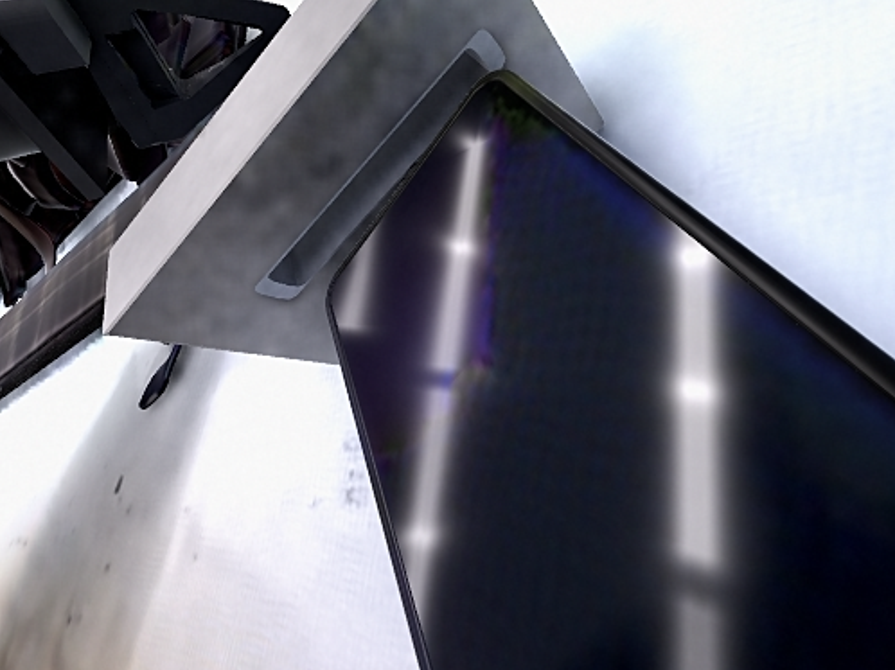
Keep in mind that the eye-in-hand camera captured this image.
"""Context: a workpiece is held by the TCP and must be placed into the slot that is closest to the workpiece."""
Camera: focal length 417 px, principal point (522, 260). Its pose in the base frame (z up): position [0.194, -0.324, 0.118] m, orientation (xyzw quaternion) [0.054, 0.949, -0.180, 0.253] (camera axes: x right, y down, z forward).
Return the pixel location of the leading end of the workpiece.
(410, 190)

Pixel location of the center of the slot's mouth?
(376, 178)

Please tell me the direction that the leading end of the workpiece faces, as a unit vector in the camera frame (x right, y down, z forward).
[-0.47, -0.63, 0.62]

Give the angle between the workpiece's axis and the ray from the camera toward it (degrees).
36 degrees

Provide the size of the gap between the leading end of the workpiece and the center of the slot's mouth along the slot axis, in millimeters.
4.2 mm

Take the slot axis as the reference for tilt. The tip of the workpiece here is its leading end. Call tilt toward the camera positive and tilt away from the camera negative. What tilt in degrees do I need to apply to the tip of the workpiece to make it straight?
+3°

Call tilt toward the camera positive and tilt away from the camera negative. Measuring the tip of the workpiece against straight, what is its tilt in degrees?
-3°

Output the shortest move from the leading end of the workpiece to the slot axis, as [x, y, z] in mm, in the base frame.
[2.8, 2.0, 6.9]

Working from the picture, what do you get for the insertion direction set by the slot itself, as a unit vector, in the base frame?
[0.58, -0.82, 0.00]

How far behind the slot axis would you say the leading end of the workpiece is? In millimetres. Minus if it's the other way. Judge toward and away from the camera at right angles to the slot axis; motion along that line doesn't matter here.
5.0

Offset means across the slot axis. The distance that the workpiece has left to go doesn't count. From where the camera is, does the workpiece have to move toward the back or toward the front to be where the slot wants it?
front

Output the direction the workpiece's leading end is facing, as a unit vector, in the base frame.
[0.57, -0.82, -0.06]

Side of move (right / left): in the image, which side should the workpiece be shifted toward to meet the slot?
Left

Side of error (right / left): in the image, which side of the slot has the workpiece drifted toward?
Right

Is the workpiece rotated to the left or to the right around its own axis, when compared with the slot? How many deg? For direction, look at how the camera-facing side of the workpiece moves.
left, 6 degrees
